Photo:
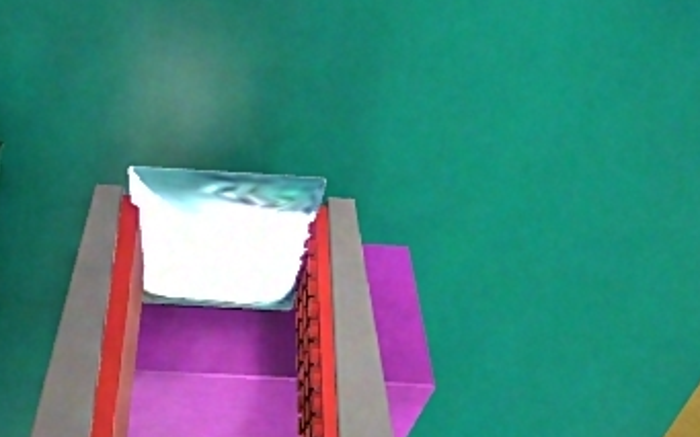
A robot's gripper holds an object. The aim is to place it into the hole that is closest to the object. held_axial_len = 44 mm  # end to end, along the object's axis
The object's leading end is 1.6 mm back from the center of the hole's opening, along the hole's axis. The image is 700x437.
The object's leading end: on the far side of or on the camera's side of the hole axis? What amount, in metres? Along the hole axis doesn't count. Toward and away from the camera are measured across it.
0.004 m to the camera's side
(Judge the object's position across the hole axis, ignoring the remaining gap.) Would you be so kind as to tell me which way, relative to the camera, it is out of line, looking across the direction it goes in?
Toward the camera
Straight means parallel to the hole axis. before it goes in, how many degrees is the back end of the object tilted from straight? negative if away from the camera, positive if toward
+6°
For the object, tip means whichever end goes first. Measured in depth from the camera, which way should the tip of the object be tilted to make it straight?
Toward the camera
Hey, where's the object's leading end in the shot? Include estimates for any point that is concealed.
(217, 305)
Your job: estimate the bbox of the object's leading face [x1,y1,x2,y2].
[141, 299, 291, 311]
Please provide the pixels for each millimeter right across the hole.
4.6
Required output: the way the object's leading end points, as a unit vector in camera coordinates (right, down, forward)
[-0.07, 0.58, 0.81]
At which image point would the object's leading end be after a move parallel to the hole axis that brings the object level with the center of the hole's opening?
(216, 309)
